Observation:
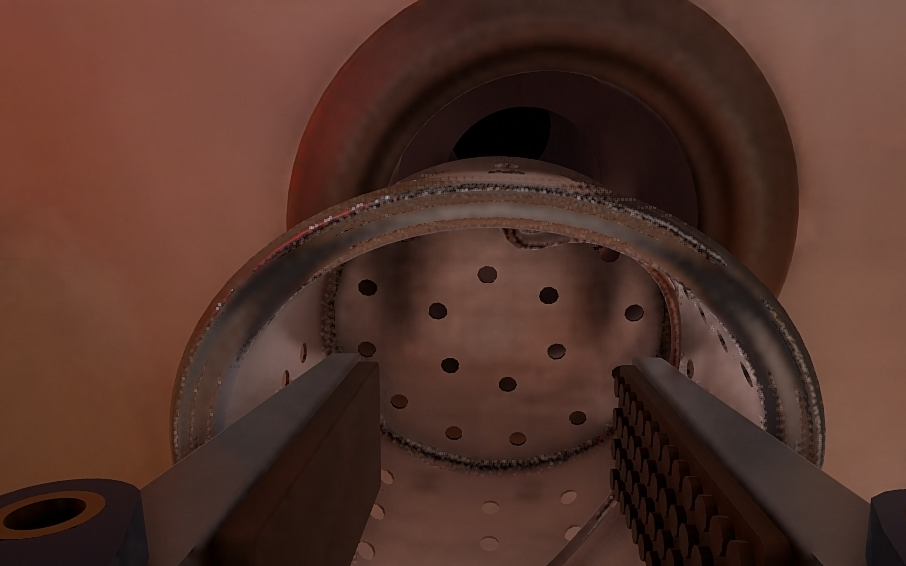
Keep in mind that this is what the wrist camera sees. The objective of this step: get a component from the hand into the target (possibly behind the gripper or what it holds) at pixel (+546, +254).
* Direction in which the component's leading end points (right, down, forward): [0.02, -0.46, 0.89]
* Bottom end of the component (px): (497, 330)
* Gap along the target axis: 31.1 mm
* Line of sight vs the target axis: 20°
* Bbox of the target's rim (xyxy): [343, 34, 750, 427]
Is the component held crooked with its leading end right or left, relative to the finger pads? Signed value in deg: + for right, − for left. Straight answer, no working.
1
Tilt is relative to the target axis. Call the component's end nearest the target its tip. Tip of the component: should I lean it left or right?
Left.
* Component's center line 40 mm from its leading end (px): (494, 483)
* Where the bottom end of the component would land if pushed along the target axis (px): (490, 270)
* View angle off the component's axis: 29°
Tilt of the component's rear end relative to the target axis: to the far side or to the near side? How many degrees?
Far side, 2°
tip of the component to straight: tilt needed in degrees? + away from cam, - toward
+2°
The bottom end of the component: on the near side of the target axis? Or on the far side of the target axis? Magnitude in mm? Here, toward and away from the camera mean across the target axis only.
Far side, 0.3 mm
